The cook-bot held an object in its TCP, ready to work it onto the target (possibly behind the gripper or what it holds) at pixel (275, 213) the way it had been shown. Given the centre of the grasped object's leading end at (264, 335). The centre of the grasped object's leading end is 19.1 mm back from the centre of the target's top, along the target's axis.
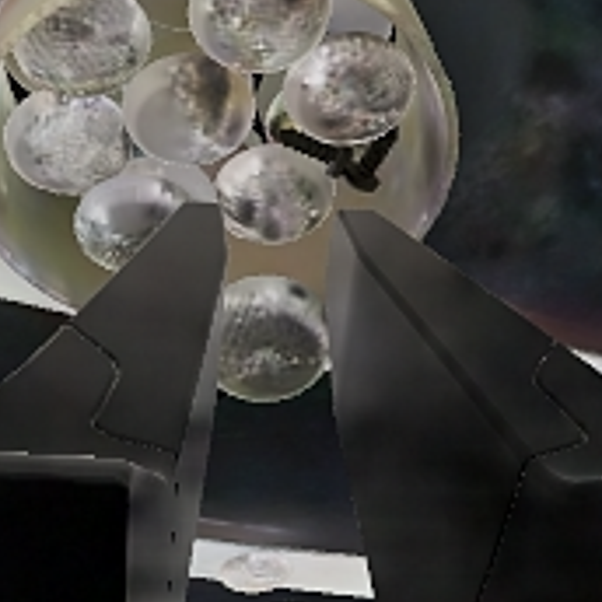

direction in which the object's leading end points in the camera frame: [0.04, -0.42, 0.91]
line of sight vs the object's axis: 30°
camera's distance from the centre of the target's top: 13.3 cm
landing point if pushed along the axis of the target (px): (252, 217)
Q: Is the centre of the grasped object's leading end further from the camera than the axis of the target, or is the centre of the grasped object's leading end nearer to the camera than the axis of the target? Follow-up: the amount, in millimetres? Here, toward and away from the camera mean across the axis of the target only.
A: 0.2 mm further
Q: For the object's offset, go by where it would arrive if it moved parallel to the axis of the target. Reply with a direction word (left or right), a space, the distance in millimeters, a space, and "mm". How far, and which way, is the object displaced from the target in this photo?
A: left 3.0 mm
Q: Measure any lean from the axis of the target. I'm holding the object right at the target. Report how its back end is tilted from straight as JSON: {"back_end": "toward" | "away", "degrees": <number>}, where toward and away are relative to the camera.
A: {"back_end": "toward", "degrees": 20}
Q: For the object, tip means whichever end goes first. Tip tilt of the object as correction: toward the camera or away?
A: As correction, the tip should be tilted 20° toward the camera.
